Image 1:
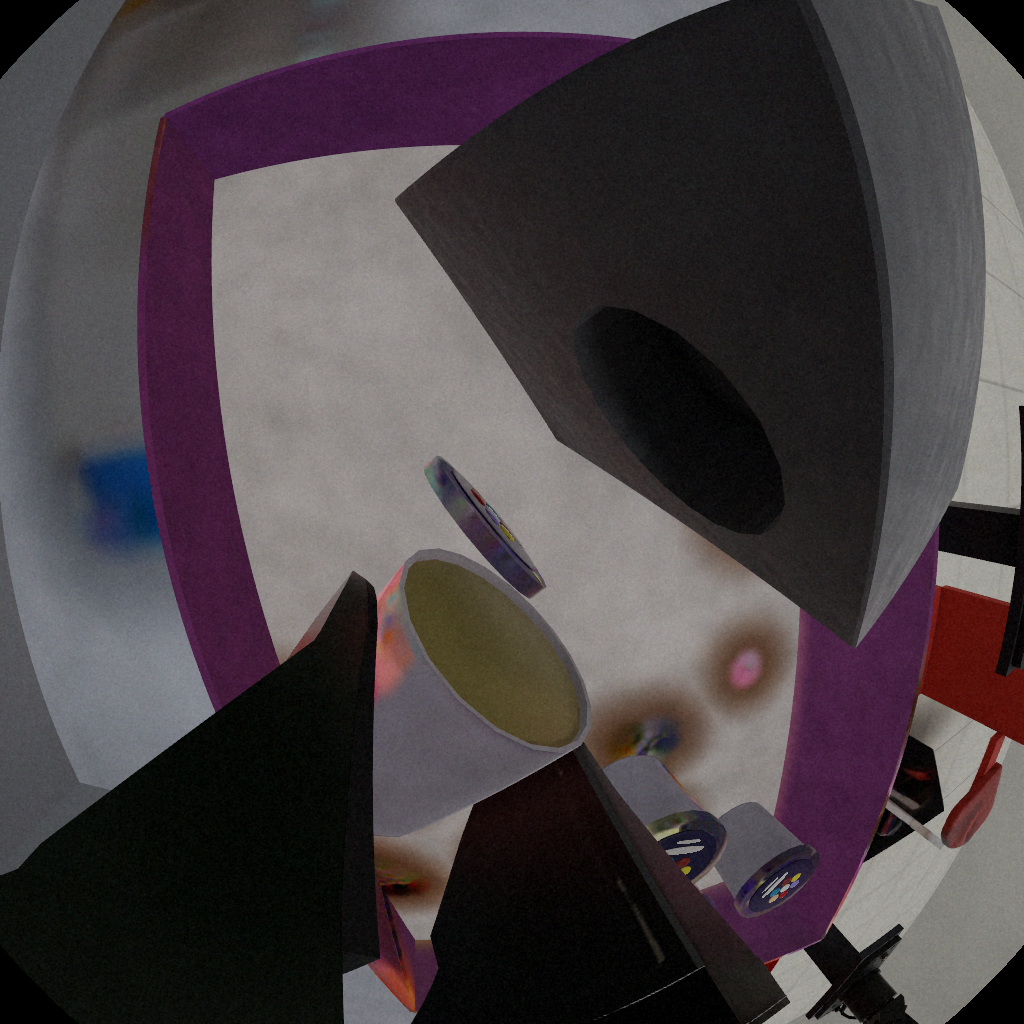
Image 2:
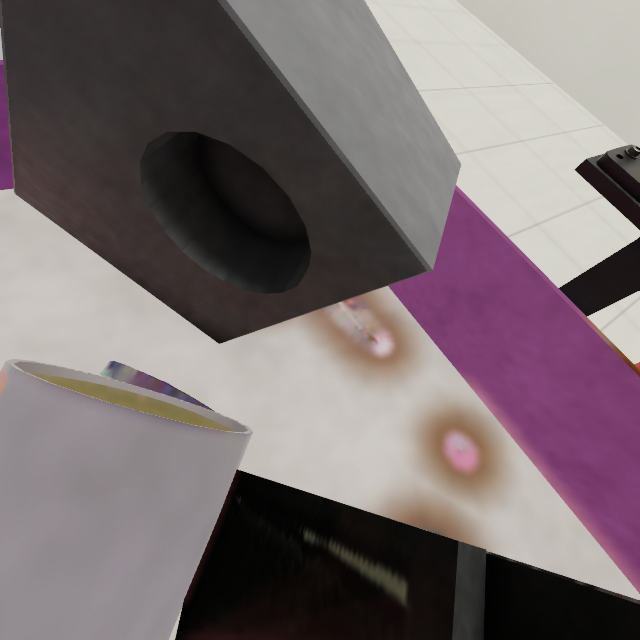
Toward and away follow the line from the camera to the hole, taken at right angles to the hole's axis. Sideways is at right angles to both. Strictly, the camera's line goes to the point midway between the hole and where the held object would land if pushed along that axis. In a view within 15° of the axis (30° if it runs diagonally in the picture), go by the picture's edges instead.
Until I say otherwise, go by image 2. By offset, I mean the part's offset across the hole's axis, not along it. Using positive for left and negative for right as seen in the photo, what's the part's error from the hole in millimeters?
-9.2 mm

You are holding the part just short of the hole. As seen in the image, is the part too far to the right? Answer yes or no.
Yes

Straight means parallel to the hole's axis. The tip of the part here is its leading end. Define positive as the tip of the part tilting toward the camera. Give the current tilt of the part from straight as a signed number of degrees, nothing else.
12

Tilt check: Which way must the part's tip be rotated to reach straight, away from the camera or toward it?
The tip must be rotated 12° away from the camera.

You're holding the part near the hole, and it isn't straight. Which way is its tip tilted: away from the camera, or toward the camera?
toward

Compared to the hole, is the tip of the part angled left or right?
Left.

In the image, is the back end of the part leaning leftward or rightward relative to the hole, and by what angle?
Rightward, 13°
